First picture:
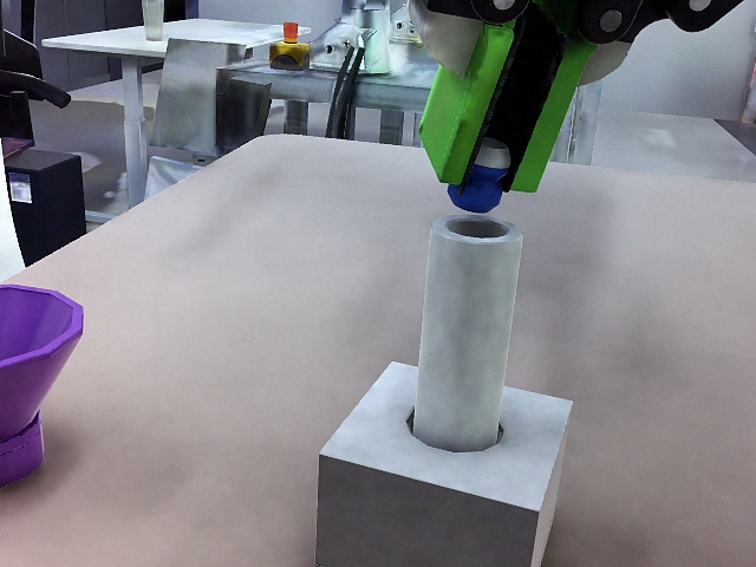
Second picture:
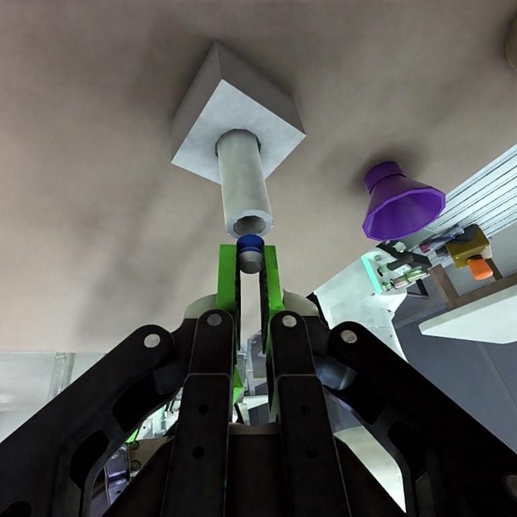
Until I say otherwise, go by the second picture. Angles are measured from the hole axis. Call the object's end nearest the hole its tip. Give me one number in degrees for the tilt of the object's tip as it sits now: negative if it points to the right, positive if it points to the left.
-6°
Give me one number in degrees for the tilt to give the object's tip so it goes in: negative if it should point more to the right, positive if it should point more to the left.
+6°
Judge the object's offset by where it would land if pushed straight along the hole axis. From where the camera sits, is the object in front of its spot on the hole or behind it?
behind
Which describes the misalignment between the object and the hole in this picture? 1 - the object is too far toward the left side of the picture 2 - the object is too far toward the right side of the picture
1
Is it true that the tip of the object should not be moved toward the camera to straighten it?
No
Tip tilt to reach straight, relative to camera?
6° toward the camera.
